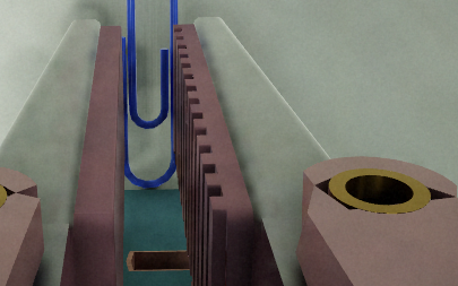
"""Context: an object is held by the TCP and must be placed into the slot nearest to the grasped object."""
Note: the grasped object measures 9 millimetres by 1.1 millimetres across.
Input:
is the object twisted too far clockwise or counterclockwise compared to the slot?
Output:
counterclockwise
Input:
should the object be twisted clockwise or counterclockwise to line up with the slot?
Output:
clockwise
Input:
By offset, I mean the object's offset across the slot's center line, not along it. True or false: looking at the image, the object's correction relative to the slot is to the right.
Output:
True
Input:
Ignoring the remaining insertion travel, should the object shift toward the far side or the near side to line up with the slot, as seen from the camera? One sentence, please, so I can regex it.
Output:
It should shift toward the near side.
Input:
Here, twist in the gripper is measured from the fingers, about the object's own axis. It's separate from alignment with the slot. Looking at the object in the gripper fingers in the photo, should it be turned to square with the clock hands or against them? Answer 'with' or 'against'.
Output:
with
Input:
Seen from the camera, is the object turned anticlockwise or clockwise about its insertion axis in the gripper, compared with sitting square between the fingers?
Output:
Anticlockwise
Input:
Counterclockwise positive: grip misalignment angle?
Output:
+11°
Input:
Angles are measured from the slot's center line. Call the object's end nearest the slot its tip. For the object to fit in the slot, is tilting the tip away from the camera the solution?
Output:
Yes
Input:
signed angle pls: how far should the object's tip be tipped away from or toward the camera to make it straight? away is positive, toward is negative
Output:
+3°
